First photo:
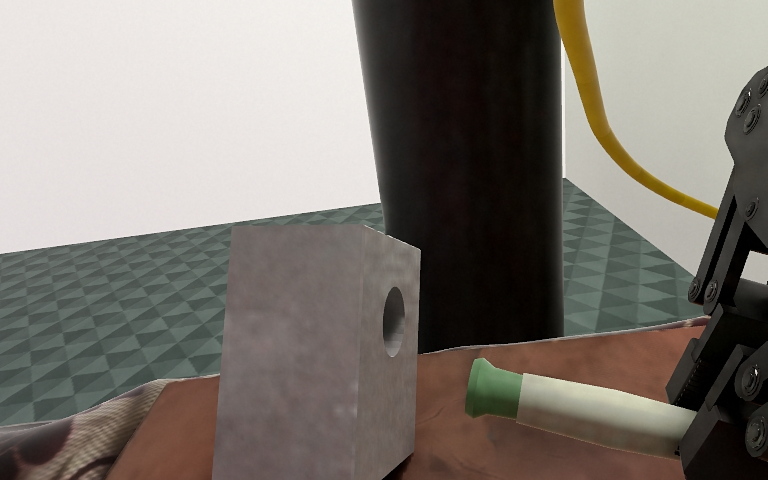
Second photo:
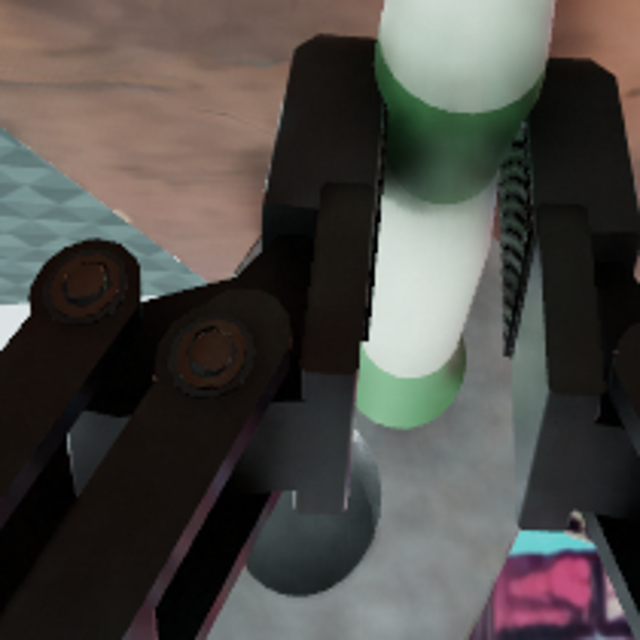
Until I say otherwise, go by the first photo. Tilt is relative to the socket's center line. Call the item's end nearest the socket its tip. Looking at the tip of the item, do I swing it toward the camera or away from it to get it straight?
Away
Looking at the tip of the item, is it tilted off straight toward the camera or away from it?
Toward
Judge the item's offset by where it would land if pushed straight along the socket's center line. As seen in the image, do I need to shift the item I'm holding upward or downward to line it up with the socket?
upward
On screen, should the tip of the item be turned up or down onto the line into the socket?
down
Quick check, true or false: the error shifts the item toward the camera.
True
